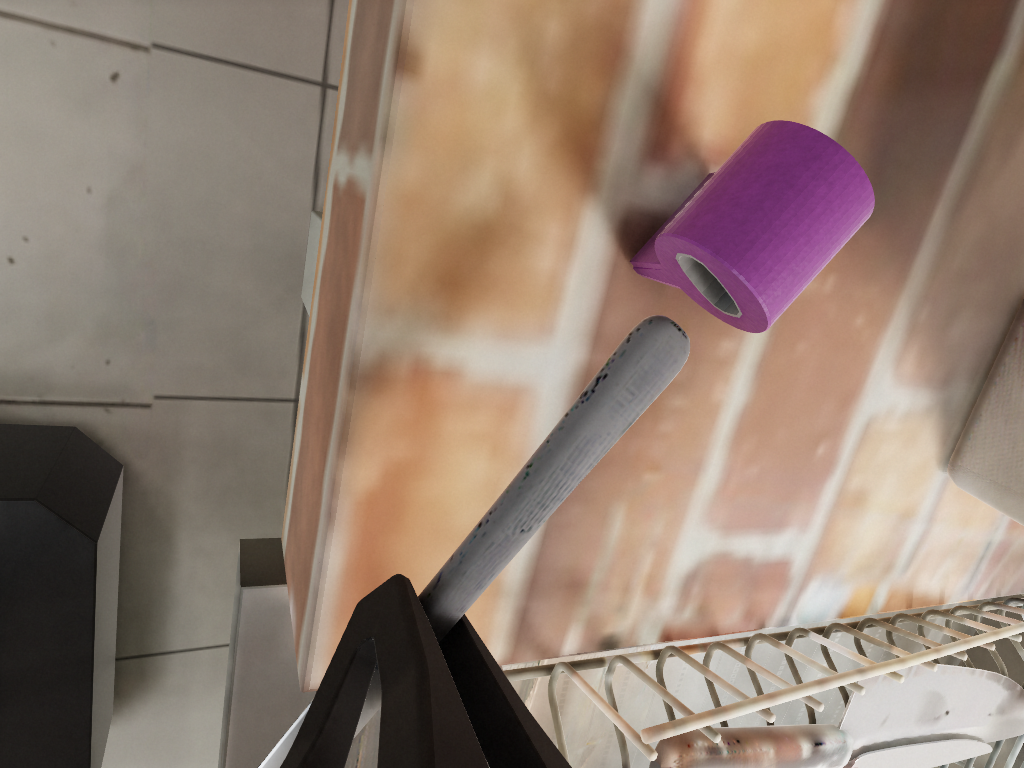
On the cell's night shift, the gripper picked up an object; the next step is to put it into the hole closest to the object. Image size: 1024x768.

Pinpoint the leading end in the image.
(676, 326)

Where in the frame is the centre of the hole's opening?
(708, 285)

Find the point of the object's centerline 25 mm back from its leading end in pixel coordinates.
(604, 411)

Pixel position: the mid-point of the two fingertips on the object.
(409, 602)

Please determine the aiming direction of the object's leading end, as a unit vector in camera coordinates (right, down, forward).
[0.64, -0.77, -0.03]

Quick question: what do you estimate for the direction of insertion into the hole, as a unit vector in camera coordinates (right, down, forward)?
[0.67, -0.74, 0.00]

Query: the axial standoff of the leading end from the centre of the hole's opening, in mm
11.4 mm

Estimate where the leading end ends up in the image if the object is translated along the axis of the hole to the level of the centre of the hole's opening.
(711, 288)

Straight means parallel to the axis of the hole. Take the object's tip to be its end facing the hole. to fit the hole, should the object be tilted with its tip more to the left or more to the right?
right

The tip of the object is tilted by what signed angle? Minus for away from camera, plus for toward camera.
+2°

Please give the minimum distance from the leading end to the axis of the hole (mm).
0.8 mm
